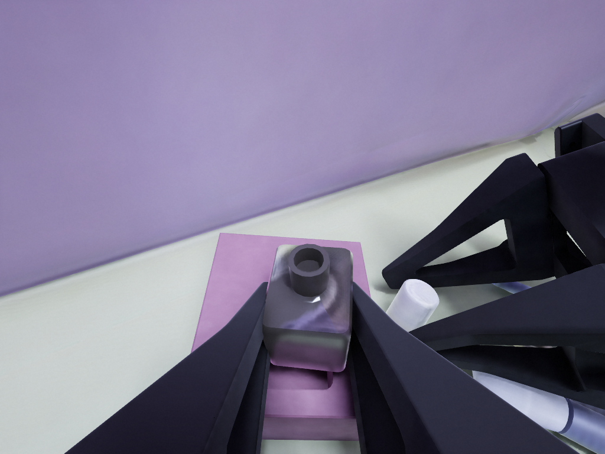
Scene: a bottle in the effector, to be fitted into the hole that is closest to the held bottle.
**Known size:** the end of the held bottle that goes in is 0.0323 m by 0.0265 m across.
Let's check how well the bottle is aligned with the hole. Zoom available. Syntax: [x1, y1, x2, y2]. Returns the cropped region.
[210, 200, 450, 440]
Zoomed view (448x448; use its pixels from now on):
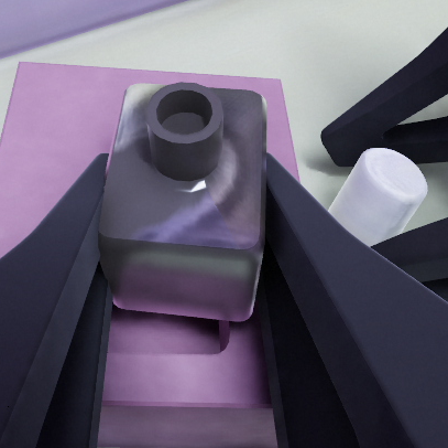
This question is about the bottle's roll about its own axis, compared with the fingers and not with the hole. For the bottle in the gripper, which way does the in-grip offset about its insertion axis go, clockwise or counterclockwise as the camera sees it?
clockwise
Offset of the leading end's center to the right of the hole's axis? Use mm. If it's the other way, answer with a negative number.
+7.0
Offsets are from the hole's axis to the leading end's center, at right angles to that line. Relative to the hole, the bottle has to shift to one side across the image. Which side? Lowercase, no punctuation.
left
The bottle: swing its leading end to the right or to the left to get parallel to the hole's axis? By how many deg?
left, 5.8°
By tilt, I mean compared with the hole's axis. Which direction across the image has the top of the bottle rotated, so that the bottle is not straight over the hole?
Left
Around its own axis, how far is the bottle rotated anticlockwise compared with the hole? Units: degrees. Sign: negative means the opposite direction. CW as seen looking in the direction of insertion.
-7.1
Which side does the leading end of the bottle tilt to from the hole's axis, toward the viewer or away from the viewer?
away
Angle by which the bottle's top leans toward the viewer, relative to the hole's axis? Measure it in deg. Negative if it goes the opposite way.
+4.0
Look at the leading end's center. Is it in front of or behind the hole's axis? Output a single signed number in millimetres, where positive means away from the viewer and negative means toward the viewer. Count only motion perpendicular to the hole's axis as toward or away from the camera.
+4.5
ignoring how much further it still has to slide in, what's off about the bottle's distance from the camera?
it's too far
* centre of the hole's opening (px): [148, 256]
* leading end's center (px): [189, 236]
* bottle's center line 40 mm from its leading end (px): [193, 116]
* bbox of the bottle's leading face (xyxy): [110, 162, 256, 327]
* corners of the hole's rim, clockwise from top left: [80, 175], [218, 182], [232, 356], [59, 351]
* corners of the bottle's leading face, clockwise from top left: [137, 162], [256, 174], [252, 327], [110, 310]
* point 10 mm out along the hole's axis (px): [153, 231]
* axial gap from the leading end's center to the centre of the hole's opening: 3.1 mm
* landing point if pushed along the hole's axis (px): [187, 244]
